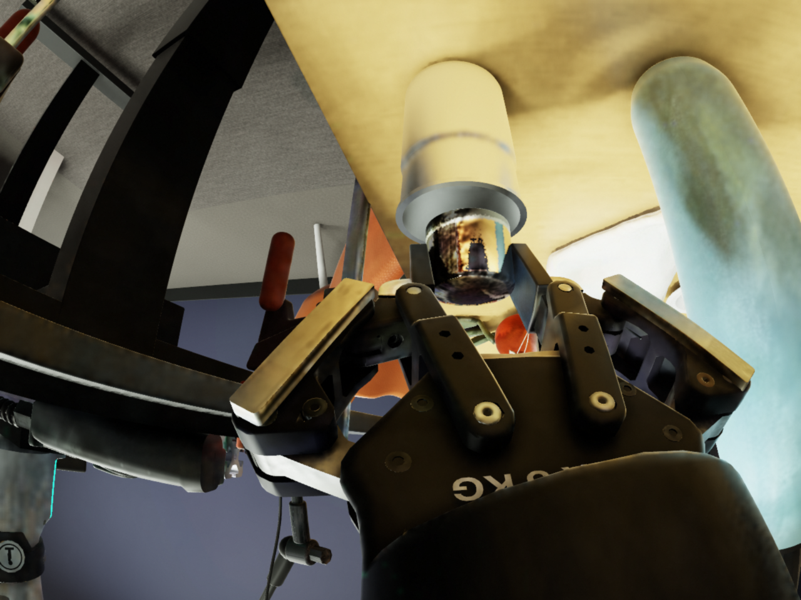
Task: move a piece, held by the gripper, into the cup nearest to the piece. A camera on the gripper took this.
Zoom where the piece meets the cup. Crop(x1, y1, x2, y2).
crop(350, 110, 600, 360)
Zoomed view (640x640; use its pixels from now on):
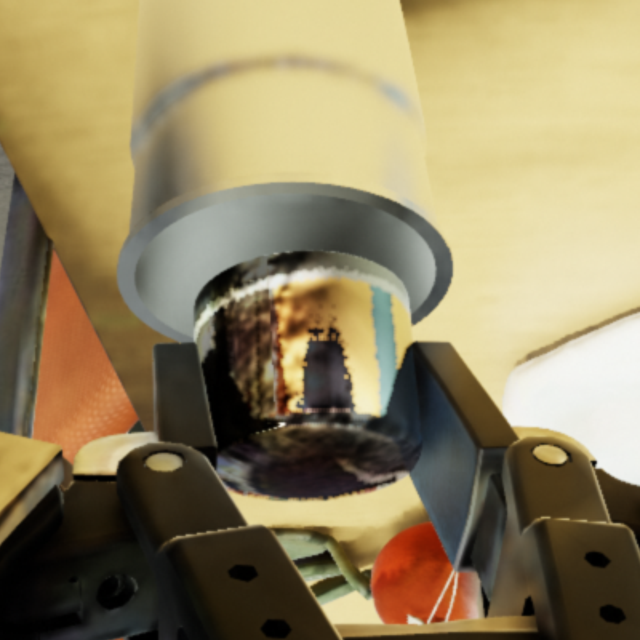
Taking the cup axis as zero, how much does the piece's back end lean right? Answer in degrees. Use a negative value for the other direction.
+1
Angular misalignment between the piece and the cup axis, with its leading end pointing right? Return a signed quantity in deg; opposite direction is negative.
-1
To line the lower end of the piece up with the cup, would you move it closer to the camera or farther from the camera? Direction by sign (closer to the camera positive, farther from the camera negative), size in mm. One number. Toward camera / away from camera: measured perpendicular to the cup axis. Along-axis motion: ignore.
+4.8
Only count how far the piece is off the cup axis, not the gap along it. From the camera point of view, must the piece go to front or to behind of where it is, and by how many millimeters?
To front, 4.8 mm
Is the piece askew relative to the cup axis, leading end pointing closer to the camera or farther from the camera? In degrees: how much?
0°
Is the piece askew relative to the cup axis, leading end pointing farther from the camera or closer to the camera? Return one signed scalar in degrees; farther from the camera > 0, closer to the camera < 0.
0
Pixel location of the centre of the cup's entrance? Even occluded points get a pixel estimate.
[285, 277]
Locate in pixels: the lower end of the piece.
[301, 305]
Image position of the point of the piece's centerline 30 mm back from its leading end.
[309, 465]
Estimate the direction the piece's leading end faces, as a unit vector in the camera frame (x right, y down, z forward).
[0.02, -0.94, 0.34]
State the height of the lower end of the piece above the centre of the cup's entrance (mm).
2.7 mm
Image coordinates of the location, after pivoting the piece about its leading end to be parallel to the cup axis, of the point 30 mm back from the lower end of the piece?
[307, 465]
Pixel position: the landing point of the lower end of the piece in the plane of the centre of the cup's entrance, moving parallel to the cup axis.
[300, 291]
